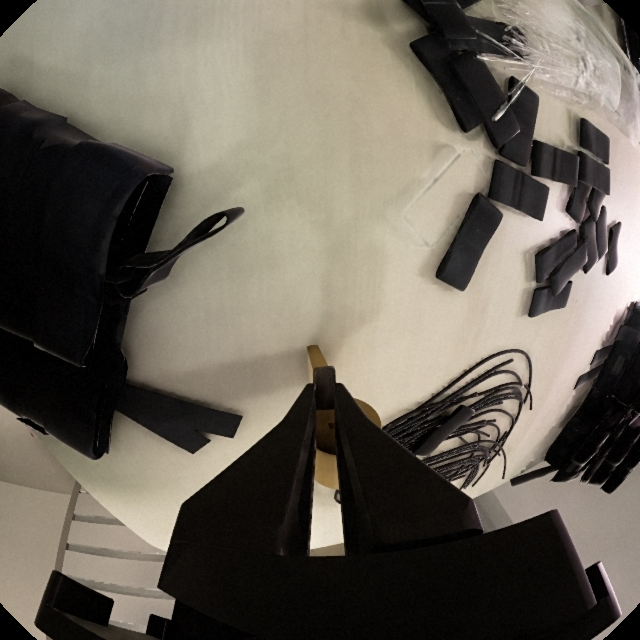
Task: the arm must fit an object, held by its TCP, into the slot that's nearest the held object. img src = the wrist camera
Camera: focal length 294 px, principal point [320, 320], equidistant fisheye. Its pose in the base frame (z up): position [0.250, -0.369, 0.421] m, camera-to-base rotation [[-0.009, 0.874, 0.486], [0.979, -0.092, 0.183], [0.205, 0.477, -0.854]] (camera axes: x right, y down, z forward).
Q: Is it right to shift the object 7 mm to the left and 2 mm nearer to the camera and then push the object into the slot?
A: Not yet. That move goes the wrong way. Swing the object's back end 7 degrees nearer to the camera, pivoting on its leading end. Twist it 12 degrees anticlockwise, as seen from its back end. Move the object 7 mm to the right and 2 mm nearer to the camera. Then guide it straight in.
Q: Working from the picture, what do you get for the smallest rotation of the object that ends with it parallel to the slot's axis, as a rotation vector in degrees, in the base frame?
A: [0, 7, 1]
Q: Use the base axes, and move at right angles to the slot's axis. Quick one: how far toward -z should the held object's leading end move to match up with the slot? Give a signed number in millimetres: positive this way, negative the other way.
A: -3
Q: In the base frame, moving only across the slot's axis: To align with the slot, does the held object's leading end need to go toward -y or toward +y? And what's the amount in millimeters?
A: 6 mm +y
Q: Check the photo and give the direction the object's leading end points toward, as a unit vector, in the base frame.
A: [0.99, 0.03, 0.12]
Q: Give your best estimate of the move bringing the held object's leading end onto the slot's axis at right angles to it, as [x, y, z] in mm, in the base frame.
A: [-0.3, 6.4, 3.3]
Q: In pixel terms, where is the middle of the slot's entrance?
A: [342, 423]
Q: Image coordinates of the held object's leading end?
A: [325, 408]
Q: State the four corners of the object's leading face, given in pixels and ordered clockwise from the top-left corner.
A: [313, 408], [336, 407], [336, 409], [313, 410]
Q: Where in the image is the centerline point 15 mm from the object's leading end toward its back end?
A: [323, 378]
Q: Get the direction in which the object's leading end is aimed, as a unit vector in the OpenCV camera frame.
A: [0.04, 0.92, 0.38]
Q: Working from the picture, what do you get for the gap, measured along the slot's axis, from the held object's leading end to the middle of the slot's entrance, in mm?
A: 7
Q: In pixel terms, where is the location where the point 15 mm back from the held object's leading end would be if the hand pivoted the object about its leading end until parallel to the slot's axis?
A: [324, 381]
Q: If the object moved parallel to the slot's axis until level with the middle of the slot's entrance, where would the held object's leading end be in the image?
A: [325, 420]
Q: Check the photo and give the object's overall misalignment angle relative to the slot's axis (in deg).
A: 7
